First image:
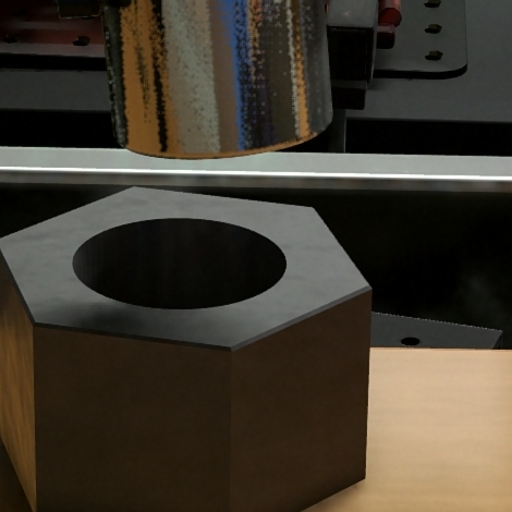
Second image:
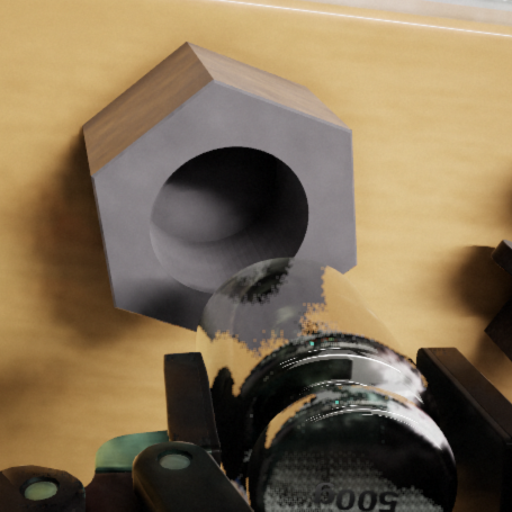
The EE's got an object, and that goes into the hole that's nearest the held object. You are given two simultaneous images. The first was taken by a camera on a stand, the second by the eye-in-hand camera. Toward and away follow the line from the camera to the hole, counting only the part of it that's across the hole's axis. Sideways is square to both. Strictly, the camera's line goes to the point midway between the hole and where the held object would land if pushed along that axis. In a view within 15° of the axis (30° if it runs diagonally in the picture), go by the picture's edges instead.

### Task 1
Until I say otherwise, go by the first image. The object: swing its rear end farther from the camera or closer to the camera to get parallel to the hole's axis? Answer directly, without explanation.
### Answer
closer
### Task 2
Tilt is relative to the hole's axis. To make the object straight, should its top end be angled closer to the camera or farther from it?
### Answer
It should be angled closer to the camera.
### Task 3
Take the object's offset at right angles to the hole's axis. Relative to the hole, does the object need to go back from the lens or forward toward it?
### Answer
Back from the lens, 13.0 mm.
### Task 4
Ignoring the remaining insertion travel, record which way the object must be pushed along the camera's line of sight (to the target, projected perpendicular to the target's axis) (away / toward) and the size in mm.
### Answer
Away, 13.0 mm
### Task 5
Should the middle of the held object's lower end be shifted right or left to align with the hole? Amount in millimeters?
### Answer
left, 7.6 mm
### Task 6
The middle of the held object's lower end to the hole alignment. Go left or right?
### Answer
left
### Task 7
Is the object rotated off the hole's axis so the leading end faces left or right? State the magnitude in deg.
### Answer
right, 5°
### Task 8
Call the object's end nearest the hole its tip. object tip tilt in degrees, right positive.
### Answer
5
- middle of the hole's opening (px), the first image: (179, 262)
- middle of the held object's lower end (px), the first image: (223, 130)
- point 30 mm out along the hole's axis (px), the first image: (180, 107)
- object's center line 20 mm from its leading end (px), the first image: (213, 17)
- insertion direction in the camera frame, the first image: [-0.01, 0.90, 0.44]
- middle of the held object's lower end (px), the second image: (283, 338)
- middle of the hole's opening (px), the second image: (229, 223)
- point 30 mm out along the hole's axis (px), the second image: (258, 281)
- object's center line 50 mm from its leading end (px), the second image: (340, 462)
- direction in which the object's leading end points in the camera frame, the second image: [0.01, -0.29, 0.96]
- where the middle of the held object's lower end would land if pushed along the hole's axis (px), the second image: (250, 273)
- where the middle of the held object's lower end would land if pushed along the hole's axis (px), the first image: (222, 294)
